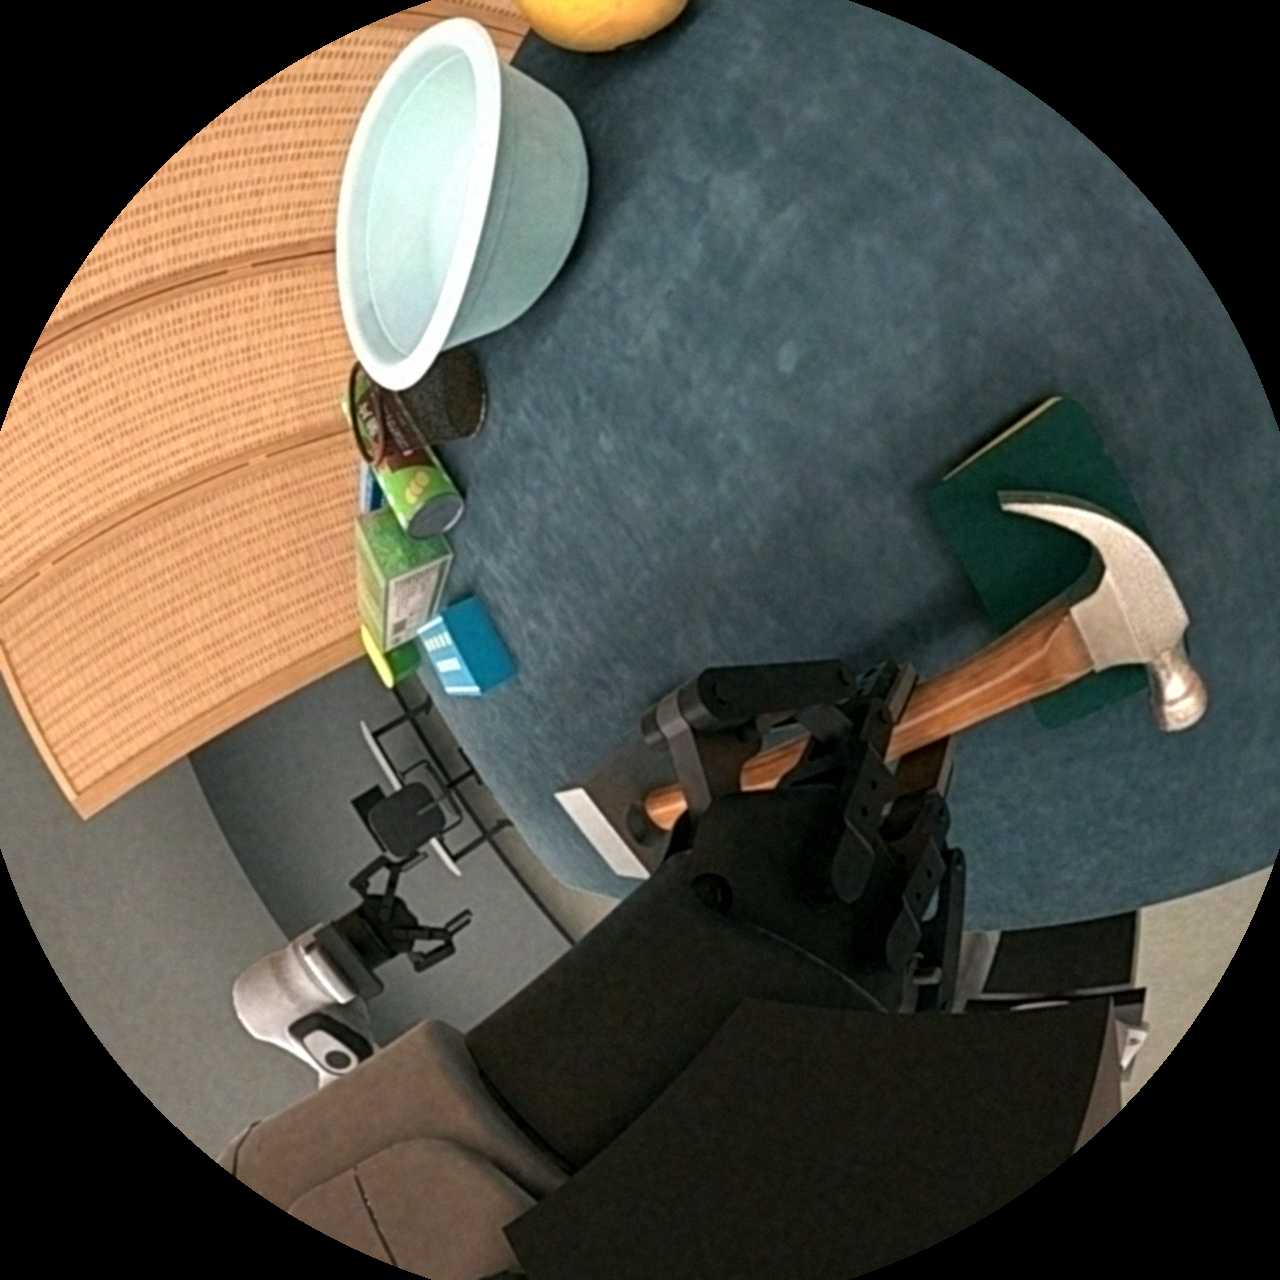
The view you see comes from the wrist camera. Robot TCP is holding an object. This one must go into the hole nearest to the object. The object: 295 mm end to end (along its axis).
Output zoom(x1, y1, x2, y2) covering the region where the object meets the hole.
zoom(590, 740, 740, 890)
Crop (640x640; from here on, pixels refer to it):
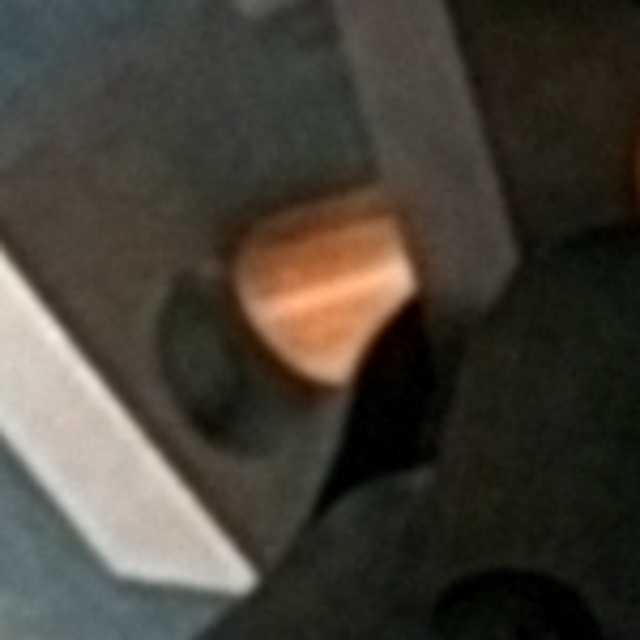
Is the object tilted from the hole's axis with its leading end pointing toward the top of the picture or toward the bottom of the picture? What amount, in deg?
5° down
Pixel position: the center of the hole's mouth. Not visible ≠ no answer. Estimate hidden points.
(234, 361)
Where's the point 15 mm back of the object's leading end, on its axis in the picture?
(352, 285)
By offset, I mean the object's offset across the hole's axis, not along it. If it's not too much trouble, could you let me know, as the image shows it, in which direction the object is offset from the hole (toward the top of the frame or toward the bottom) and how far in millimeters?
Toward the top of the frame, 8.7 mm
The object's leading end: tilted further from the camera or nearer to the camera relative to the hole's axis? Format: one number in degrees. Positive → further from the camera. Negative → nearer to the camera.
1
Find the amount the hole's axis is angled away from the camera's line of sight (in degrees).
30
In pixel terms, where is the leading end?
(301, 300)
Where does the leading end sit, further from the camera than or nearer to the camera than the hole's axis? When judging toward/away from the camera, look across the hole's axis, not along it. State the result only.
further
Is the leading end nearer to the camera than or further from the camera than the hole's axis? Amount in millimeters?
10.8 mm further
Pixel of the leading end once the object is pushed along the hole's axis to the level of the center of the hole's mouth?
(289, 302)
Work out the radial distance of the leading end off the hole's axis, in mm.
13.9
